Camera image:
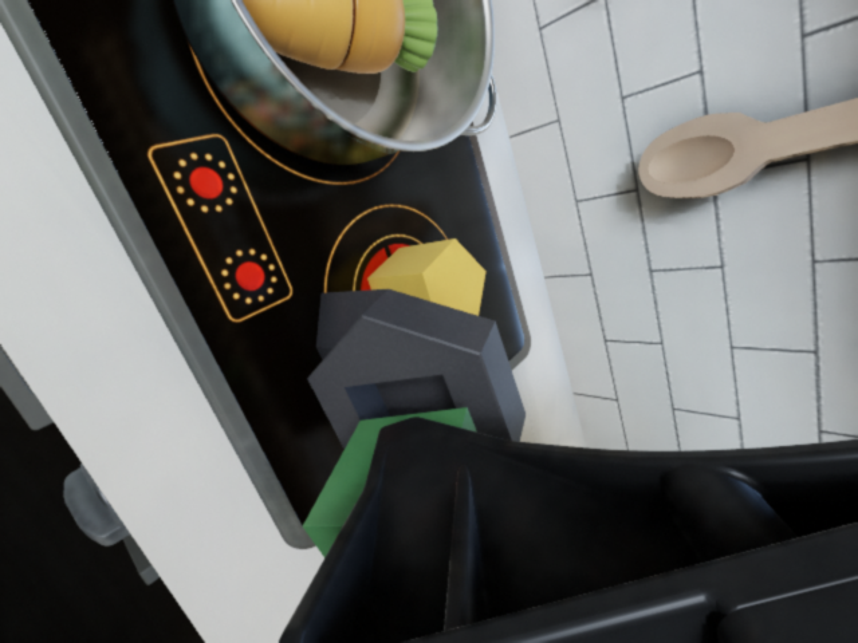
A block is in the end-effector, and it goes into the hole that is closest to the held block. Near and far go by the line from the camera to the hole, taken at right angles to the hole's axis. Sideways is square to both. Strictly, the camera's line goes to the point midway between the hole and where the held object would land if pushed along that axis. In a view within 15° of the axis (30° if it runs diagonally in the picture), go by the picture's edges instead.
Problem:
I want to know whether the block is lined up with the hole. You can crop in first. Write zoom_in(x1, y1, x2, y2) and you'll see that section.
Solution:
zoom_in(170, 210, 570, 610)
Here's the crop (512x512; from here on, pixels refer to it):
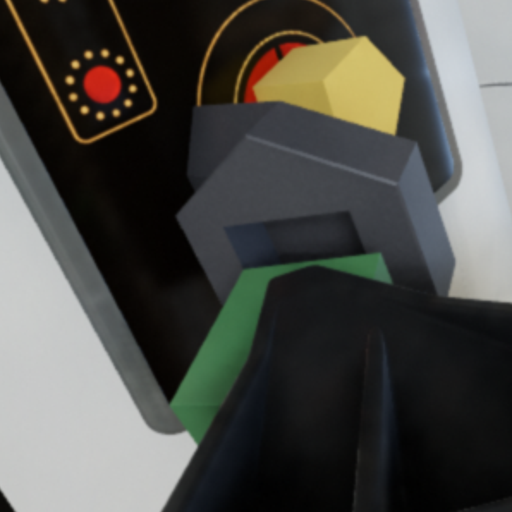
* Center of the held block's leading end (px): (327, 301)
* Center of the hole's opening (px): (301, 263)
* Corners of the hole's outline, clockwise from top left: (222, 226), (348, 210), (384, 301), (262, 307)
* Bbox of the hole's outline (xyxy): [222, 210, 384, 307]
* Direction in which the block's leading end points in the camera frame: [0.25, -0.50, 0.83]
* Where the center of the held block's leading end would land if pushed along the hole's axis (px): (345, 265)
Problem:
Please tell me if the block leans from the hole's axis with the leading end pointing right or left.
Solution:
Left
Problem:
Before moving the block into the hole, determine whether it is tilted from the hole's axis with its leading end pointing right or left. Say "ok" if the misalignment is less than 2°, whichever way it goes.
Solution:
Left
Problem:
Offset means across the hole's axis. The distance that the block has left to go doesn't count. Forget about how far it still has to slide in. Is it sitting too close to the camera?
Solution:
Yes
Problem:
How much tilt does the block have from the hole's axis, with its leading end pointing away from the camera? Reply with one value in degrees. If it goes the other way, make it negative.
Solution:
0
